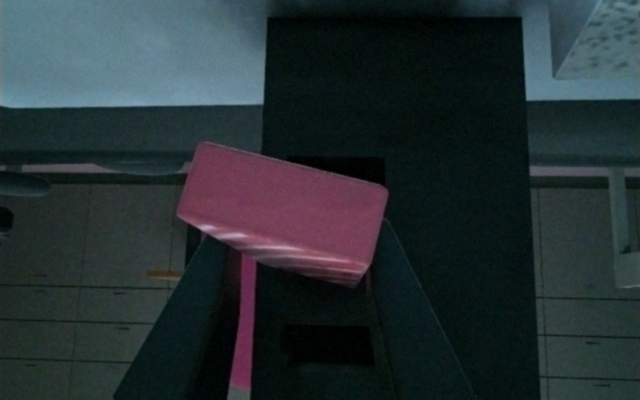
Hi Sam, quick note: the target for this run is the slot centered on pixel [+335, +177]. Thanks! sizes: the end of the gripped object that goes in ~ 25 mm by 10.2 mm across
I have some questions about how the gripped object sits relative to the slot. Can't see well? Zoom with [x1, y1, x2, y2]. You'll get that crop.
[120, 60, 450, 390]
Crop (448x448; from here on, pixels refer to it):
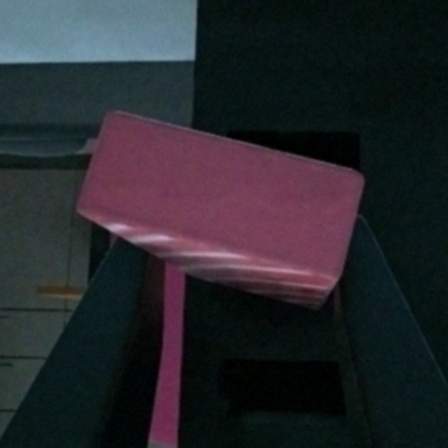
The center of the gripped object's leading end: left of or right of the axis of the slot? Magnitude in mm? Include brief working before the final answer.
Leading end at (262, 267), slot at (292, 159)
Gap along the axis ≈ 2.0 mm
Pushed straight in, it lands at (263, 268)
Its miss has a component of 29.7 px left
Scale that way ≈ 5.18 px/mm
Offset = 29.7 / 5.18 = 5.7 mm
=> 5.7 mm left
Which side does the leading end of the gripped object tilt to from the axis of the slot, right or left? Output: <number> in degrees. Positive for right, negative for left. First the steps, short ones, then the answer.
Leading end at (262, 267)
50 mm back along its center line: (241, 230)
If it were straight, that would be at (239, 231)
The difference has a component of 1.4 px right
At about 8.12 px/mm, that's 1.4 / 8.12 = 0.2 mm
Its rear end leans asin(0.2 / 50) = 0° that way
=> 0
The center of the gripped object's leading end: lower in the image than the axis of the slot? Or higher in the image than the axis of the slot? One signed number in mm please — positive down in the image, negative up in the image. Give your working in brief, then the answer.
Leading end at (262, 267), slot at (292, 159)
Gap along the axis ≈ 2.0 mm
Pushed straight in, it lands at (263, 268)
Its miss has a component of 108.7 px down in the image
Scale that way ≈ 5.12 px/mm
Offset = 108.7 / 5.12 = 21.2 mm
=> 21.2
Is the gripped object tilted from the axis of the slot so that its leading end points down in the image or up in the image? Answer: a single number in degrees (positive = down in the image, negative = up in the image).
0
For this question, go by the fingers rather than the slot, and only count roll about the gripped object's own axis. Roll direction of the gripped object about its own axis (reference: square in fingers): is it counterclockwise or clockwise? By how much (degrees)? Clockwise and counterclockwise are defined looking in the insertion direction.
16° clockwise
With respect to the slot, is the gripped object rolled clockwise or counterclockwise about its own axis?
clockwise
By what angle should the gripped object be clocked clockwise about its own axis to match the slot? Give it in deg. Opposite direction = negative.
-13
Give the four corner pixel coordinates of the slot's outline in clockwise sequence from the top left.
(226, 130), (360, 131), (360, 188), (224, 186)
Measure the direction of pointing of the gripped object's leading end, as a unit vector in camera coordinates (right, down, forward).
[0.04, 0.19, 0.98]
